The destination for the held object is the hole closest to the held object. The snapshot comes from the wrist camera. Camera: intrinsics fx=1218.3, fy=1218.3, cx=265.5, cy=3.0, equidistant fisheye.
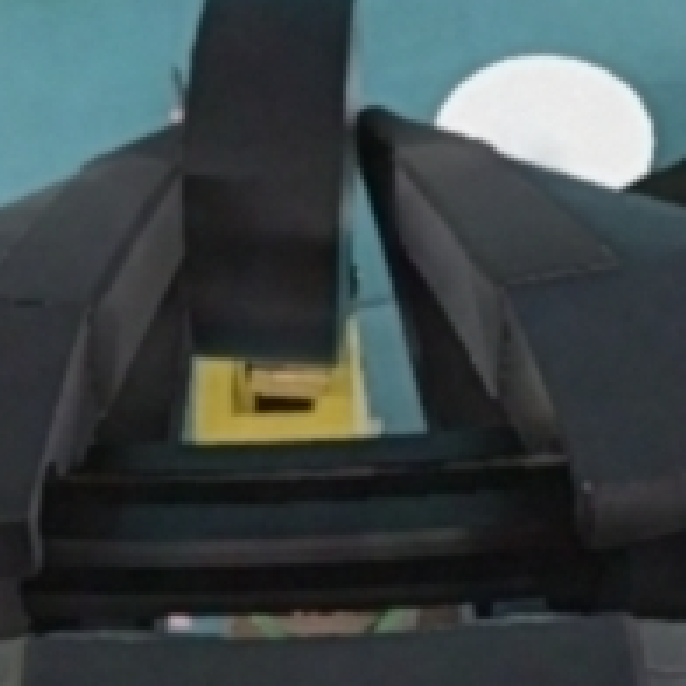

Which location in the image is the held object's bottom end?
[294, 369]
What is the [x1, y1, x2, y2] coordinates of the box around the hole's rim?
[234, 340, 314, 413]
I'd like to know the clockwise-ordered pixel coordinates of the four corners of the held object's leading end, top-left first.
[264, 339], [331, 343], [325, 401], [256, 396]
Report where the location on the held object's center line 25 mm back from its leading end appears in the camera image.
[289, 283]
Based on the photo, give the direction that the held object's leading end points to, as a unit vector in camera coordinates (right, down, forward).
[0.05, 0.74, 0.67]
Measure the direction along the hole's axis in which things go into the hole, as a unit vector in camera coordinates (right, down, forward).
[0.13, 0.68, 0.72]
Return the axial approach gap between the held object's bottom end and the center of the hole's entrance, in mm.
5.3
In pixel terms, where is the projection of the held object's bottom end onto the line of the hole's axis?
[271, 362]
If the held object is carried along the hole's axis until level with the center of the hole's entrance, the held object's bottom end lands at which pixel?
[298, 383]
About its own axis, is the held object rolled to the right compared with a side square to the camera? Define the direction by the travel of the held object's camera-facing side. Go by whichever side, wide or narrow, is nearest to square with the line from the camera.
No
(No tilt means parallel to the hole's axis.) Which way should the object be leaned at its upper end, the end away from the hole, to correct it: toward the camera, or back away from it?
Toward the camera
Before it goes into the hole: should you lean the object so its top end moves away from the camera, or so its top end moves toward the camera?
toward
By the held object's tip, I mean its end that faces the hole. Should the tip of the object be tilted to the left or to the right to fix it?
The tip should be tilted to the right.
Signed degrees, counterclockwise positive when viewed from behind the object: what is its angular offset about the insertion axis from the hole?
-5
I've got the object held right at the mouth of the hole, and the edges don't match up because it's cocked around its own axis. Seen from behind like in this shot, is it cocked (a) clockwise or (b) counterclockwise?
a
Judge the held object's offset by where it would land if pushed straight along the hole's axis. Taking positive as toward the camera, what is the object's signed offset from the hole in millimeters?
+2.4 mm
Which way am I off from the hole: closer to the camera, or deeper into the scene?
Closer to the camera.
